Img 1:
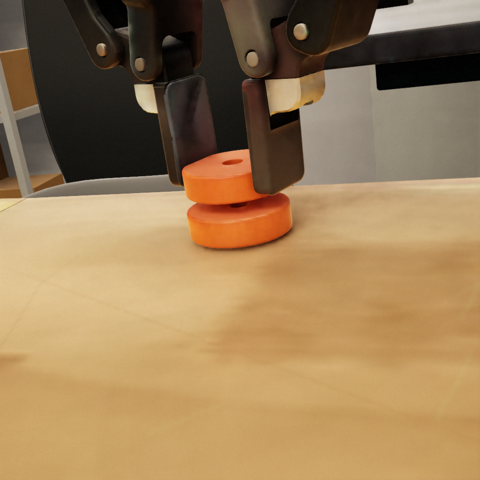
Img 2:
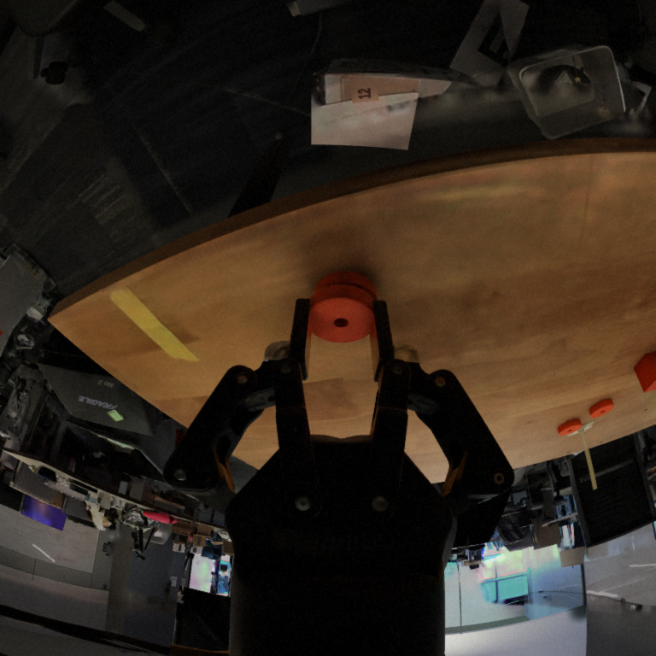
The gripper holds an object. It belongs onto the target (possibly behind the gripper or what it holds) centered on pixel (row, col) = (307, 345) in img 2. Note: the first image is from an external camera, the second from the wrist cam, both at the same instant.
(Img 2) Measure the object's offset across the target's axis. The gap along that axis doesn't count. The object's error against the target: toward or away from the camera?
Toward
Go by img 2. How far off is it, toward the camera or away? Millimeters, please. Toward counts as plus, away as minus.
+3.7 mm
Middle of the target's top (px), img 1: (237, 204)
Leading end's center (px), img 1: (237, 189)
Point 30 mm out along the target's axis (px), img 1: (226, 120)
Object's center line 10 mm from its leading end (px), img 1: (233, 162)
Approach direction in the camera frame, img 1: [0.13, 0.93, 0.33]
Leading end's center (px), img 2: (341, 308)
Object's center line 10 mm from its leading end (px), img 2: (341, 322)
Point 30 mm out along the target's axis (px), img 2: (345, 350)
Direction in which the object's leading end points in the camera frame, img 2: [0.03, -0.78, 0.62]
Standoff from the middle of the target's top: 0.0044 m
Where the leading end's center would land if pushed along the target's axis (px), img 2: (341, 302)
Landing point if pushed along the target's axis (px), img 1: (238, 200)
